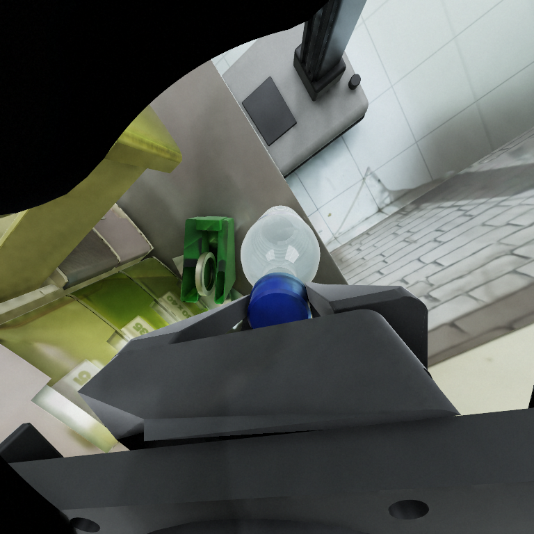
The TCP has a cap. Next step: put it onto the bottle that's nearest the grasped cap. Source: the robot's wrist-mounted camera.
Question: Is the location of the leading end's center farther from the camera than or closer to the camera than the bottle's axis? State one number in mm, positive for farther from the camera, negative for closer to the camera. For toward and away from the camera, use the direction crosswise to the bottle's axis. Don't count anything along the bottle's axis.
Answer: -3
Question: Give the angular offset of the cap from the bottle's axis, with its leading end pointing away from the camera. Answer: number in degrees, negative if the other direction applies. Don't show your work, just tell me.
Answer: -2
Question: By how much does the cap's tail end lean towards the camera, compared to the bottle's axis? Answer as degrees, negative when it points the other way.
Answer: -2
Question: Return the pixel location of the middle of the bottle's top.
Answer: (279, 283)
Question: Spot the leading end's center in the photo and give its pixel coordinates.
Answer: (279, 298)
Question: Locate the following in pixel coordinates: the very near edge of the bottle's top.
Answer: (279, 266)
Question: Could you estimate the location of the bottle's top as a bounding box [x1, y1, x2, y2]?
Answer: [262, 267, 296, 298]
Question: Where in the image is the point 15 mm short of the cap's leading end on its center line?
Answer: (278, 313)
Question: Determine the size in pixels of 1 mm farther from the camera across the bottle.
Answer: 1.2
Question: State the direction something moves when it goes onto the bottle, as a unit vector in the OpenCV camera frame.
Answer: [0.06, -0.33, 0.94]
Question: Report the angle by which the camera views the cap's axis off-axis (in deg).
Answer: 31
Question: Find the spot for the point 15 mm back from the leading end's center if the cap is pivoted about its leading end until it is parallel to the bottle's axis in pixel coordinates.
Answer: (279, 312)
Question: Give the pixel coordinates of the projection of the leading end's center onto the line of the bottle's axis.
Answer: (279, 303)
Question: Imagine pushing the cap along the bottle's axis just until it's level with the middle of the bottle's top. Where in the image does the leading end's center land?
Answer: (279, 279)
